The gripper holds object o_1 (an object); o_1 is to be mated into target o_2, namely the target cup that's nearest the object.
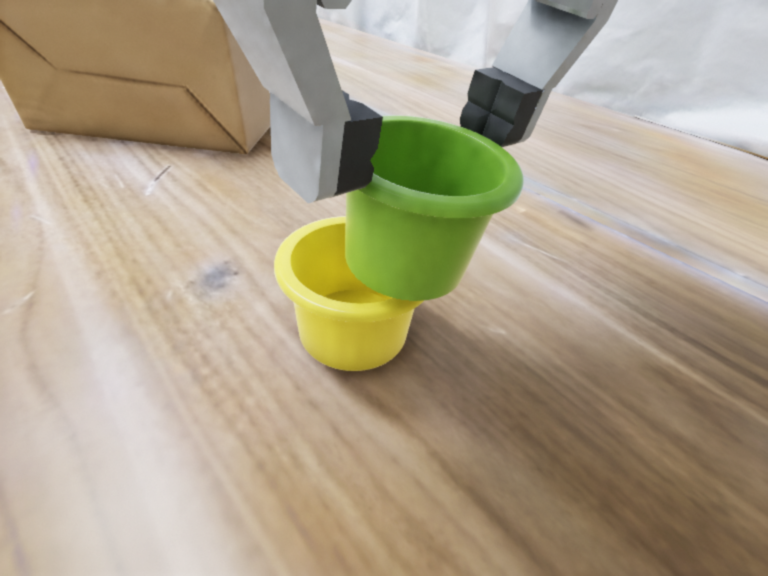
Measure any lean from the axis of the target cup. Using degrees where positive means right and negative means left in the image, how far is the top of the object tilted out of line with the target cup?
3°
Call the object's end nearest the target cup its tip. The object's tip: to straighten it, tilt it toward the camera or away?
Toward, by 3°.
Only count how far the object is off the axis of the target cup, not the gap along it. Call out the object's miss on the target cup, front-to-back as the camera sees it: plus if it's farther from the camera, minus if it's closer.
-3.4 mm
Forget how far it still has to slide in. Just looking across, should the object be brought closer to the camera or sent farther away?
farther away
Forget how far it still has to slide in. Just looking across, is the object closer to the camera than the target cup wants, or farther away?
closer
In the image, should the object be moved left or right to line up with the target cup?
Left
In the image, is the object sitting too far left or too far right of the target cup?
Right
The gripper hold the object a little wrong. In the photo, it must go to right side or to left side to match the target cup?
Left side
